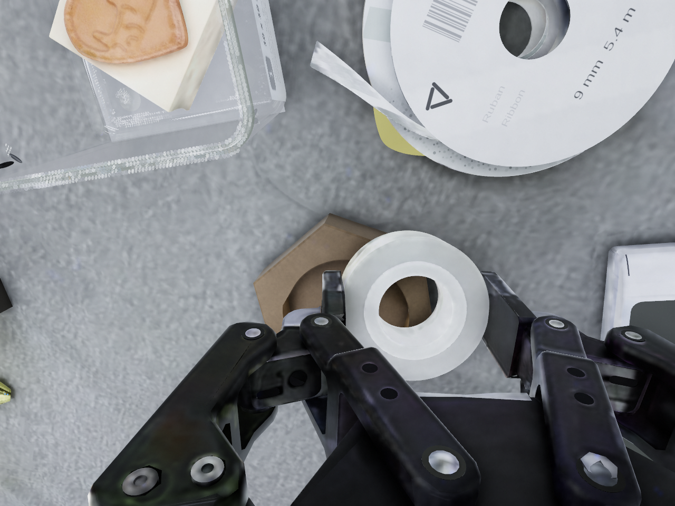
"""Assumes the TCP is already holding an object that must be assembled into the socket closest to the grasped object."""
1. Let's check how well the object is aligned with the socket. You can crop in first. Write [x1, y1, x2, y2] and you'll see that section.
[220, 50, 620, 450]
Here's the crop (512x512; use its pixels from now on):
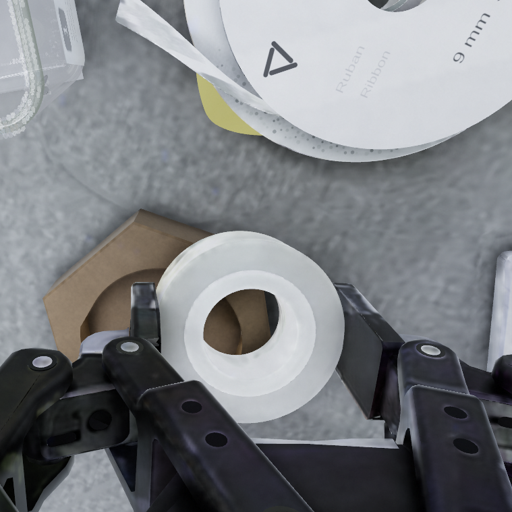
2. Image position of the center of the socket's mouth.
[159, 340]
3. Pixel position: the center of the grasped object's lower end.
[233, 315]
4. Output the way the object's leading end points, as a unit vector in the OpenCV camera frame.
[-0.03, -0.18, 0.98]
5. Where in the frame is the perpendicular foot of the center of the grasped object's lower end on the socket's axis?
[156, 356]
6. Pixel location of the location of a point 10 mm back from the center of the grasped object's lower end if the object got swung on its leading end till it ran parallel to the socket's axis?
[234, 330]
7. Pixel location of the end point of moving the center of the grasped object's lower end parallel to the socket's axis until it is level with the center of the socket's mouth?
[233, 301]
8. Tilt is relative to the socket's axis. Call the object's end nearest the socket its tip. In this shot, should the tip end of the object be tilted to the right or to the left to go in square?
It should be tilted to the right.
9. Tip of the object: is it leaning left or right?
Left.
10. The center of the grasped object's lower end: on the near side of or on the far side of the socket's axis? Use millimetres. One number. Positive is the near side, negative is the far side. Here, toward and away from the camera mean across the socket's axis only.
+17.9
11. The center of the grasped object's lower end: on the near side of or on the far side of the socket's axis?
Near side
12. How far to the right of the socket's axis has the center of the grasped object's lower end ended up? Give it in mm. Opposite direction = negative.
+23.1
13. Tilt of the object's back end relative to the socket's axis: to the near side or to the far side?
Near side
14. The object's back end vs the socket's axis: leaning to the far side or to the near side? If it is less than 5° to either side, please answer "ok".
Near side
